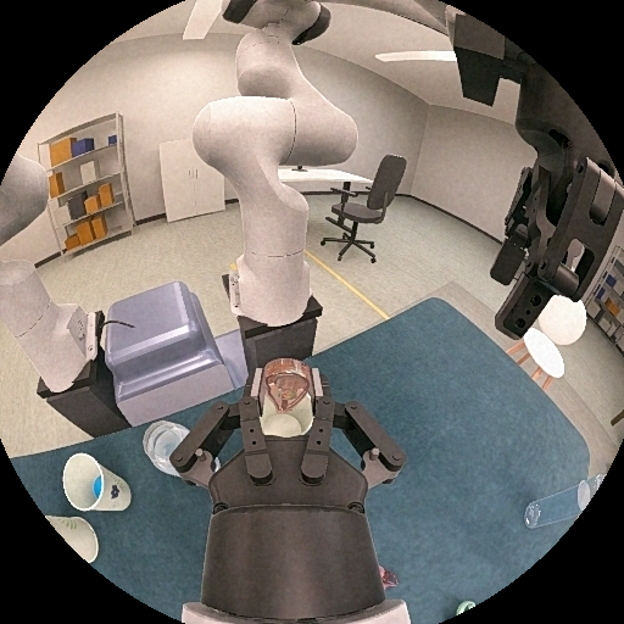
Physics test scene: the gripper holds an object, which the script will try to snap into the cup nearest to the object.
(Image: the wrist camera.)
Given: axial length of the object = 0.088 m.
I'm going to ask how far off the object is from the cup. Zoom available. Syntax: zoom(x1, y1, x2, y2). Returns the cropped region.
zoom(210, 350, 340, 480)
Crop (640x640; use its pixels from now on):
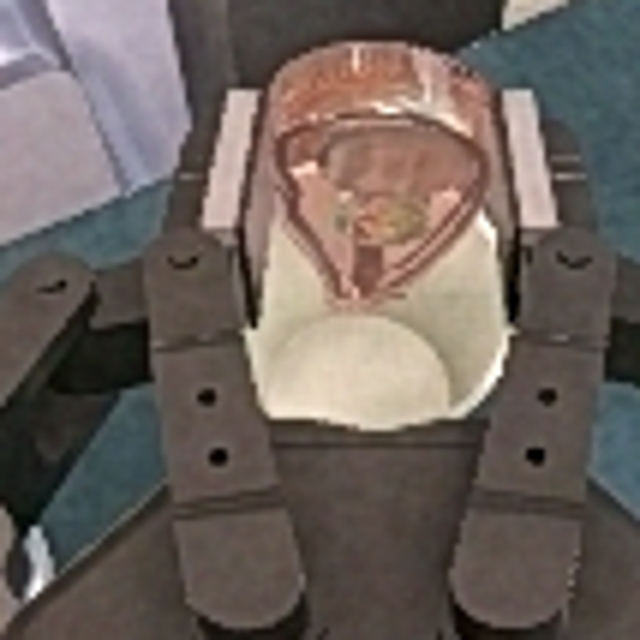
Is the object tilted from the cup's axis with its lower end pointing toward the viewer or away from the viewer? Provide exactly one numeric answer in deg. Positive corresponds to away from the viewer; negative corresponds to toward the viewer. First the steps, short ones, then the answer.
If it were straight, the object would be seen about 24° from end-on
It's seen about 24° from end-on
Its upper end leans 24 - 24 = 0°
Final answer: 0
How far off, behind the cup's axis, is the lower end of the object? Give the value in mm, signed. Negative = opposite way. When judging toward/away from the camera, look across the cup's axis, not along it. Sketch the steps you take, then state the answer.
Lower end at [351, 291], cup at [355, 296]
Gap along the axis ≈ 14.6 mm
Pushed straight in, it lands at [351, 316]
Its miss has a component of 20.3 px toward the viewer
Scale that way ≈ 3.83 px/mm
Offset = 20.3 / 3.83 = 5.3 mm
Final answer: -5.3
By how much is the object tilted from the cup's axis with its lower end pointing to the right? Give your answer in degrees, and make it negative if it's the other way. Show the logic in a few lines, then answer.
Lower end at [351, 291]
50 mm back along its center line: [365, 185]
If it were straight, that would be at [349, 182]
The difference has a component of 15.3 px to the right
At about 5.4 px/mm, that's 15.3 / 5.4 = 2.8 mm
Its upper end leans asin(2.8 / 50) = 3° that way, so its lower end points to the left
Final answer: -3
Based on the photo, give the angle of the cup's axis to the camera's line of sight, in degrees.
24 degrees
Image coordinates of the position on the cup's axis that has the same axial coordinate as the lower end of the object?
[355, 270]
